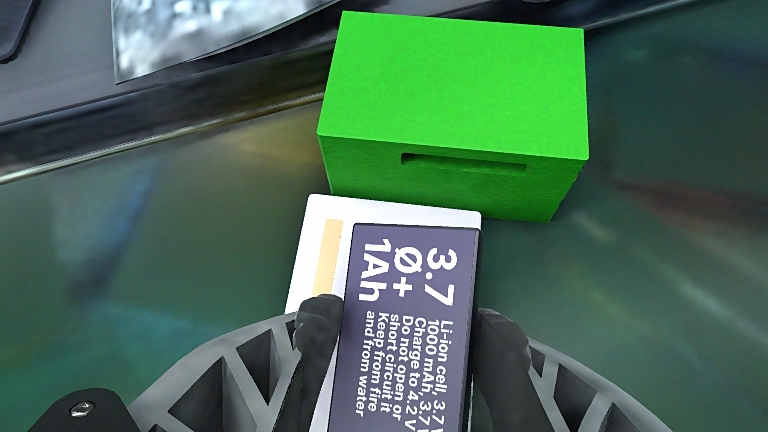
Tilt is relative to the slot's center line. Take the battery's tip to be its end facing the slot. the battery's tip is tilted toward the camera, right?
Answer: yes
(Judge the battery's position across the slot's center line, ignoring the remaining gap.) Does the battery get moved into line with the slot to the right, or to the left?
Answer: right
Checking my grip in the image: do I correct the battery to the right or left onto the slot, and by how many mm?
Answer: Right, 10.5 mm
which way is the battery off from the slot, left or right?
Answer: left
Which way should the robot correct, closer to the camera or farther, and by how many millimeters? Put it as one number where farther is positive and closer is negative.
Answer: +4.1 mm
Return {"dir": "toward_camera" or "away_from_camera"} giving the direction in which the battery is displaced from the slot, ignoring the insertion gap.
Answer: {"dir": "toward_camera"}
